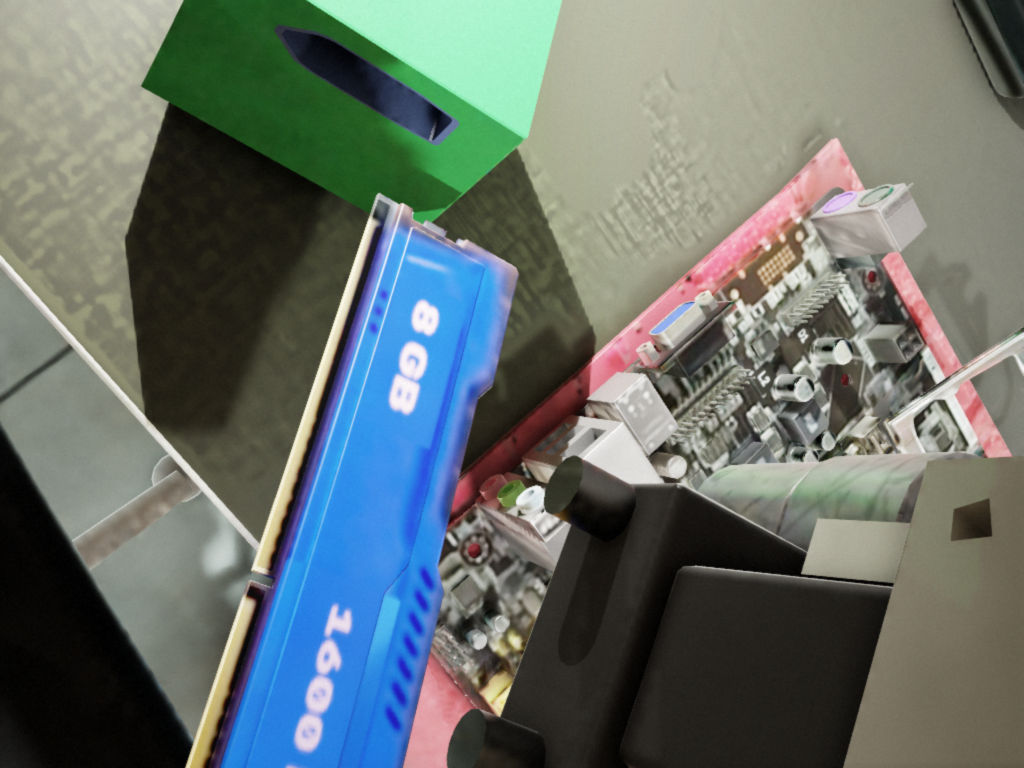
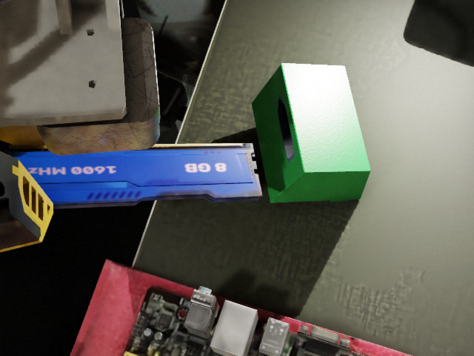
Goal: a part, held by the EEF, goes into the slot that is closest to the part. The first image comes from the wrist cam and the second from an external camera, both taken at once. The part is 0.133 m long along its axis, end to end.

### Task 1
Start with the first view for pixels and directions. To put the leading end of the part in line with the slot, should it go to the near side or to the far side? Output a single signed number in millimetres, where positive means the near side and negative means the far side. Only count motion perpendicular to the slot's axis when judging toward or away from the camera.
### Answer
8.8
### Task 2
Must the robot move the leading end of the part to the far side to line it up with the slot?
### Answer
no
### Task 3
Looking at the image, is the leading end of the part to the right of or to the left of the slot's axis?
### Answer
right
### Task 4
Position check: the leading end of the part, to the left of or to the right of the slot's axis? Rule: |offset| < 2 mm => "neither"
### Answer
right
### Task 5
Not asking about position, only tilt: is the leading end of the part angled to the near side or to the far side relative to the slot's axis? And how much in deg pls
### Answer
0°
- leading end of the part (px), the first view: [447, 234]
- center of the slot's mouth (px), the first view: [366, 83]
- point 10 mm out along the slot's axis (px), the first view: [352, 119]
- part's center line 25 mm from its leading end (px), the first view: [418, 337]
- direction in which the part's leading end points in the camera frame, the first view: [0.19, -0.86, 0.48]
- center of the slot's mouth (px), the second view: [285, 127]
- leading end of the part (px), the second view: [257, 170]
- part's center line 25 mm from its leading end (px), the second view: [214, 171]
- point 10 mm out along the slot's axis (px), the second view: [269, 127]
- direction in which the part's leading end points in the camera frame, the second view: [0.93, -0.03, 0.37]
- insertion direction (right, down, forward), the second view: [0.93, -0.02, 0.37]
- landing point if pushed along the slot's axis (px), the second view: [292, 169]
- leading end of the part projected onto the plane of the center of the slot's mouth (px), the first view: [470, 151]
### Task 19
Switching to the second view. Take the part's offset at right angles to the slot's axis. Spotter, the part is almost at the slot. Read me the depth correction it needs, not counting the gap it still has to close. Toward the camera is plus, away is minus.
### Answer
-9.7 mm
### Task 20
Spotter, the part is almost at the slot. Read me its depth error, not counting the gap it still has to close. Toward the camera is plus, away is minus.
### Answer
+9.7 mm
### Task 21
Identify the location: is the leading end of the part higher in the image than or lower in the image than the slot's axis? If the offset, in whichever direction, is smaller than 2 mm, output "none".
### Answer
lower
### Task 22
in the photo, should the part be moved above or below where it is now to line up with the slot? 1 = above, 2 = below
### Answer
1
